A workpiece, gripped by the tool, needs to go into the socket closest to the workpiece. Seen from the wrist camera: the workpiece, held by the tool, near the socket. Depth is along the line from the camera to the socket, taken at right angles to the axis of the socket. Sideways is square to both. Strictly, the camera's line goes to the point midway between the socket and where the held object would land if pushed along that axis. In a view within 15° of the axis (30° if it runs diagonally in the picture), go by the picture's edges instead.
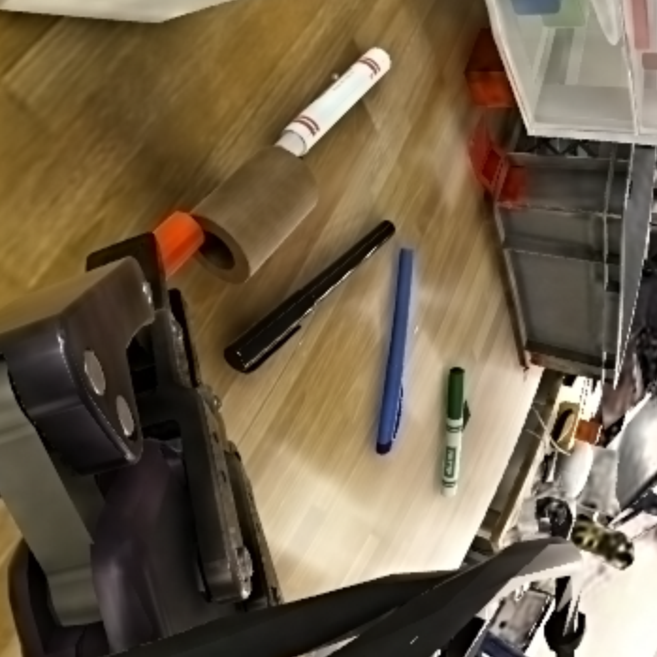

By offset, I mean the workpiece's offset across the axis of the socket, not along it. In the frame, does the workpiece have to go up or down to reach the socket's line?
It has to go down in the frame.
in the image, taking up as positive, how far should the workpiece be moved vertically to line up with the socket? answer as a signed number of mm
-11 mm
